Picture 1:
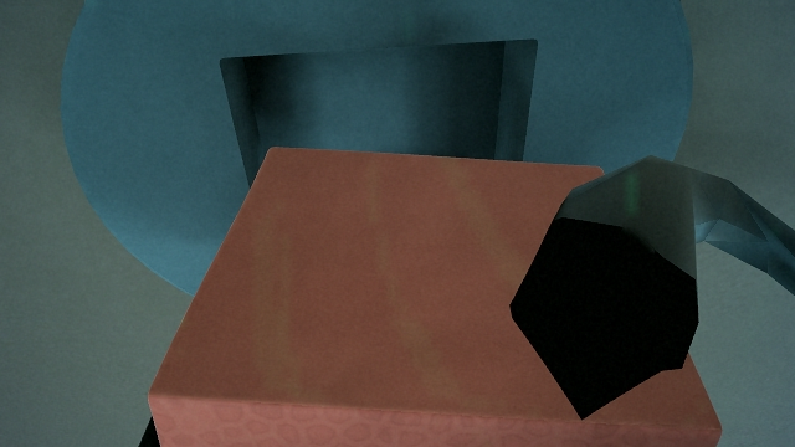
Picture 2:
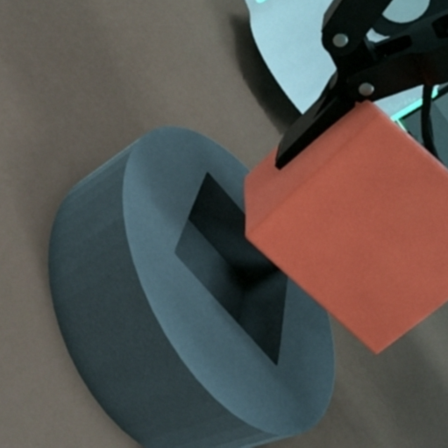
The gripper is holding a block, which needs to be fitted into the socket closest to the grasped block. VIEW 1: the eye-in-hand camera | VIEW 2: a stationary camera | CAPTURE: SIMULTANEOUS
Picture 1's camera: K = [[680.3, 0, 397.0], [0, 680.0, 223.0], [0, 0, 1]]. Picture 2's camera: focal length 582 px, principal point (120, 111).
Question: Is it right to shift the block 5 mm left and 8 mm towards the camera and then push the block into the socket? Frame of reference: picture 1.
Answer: Not yet. Swing the block's back end 7 deg right and 15 deg away from the camera, pivoting on its leading end. Turn it 3 deg counterclockwise, as seen from its back end. Then make that move, and slide it straight in.
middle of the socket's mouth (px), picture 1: (387, 167)
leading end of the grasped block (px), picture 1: (428, 286)
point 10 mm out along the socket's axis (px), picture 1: (390, 199)
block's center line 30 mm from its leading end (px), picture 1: (425, 399)
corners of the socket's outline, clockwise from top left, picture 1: (217, 58), (544, 36), (510, 246), (268, 266)
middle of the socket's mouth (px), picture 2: (239, 259)
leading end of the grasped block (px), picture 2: (301, 255)
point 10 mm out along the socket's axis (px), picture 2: (257, 250)
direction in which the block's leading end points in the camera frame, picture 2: [-0.64, 0.71, 0.30]
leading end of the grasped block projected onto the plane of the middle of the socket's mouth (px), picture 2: (245, 282)
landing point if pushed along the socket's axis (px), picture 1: (414, 190)
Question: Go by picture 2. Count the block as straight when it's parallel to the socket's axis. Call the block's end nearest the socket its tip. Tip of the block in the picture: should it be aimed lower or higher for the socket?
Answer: higher
